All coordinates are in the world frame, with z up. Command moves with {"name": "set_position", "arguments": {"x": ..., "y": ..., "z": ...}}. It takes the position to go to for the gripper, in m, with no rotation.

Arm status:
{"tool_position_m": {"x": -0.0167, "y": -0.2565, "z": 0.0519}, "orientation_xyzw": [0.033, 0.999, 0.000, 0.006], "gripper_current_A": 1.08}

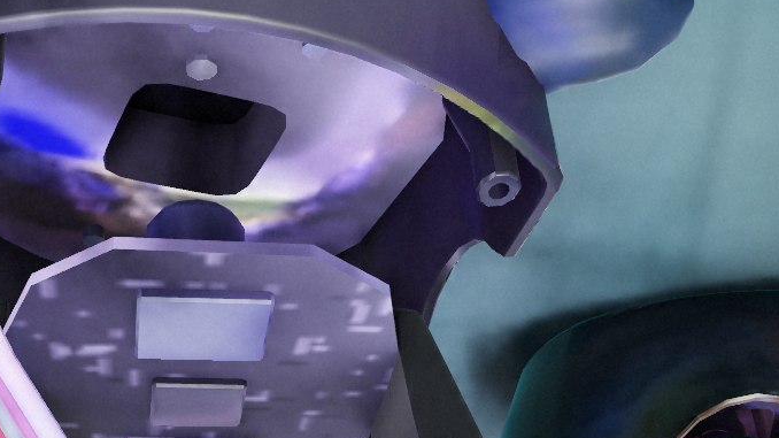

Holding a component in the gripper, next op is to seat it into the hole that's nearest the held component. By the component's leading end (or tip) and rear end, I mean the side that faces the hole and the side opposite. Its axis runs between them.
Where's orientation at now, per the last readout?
[0.033, 0.999, 0.000, 0.006]
